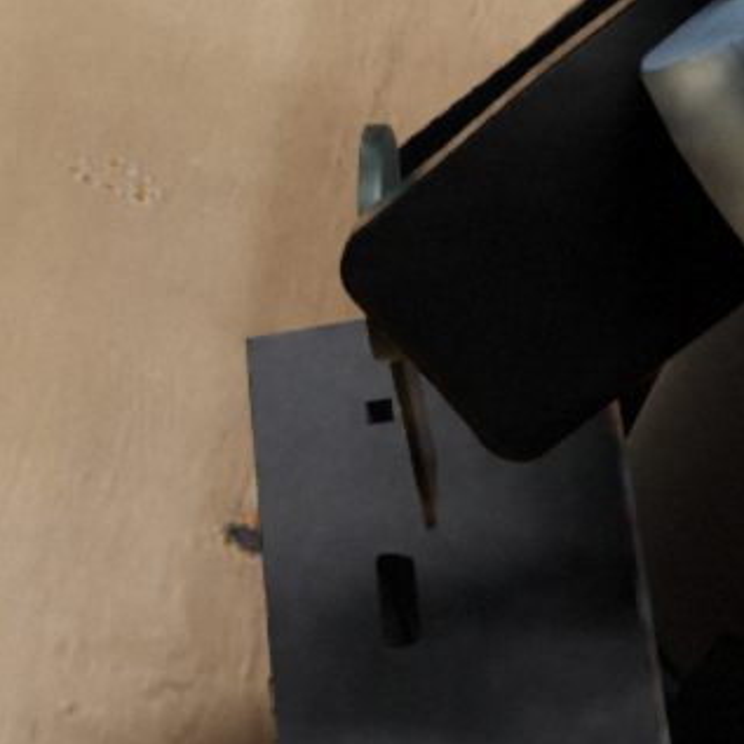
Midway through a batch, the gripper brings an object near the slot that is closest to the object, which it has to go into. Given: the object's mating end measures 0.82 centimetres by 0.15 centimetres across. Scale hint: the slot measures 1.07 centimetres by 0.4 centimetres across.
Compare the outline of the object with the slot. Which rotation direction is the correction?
Counterclockwise

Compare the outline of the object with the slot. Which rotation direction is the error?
Clockwise

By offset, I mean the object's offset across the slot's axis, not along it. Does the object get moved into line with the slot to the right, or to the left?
left

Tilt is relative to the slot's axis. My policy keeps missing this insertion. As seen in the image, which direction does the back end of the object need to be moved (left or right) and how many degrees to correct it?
Left, 4 degrees
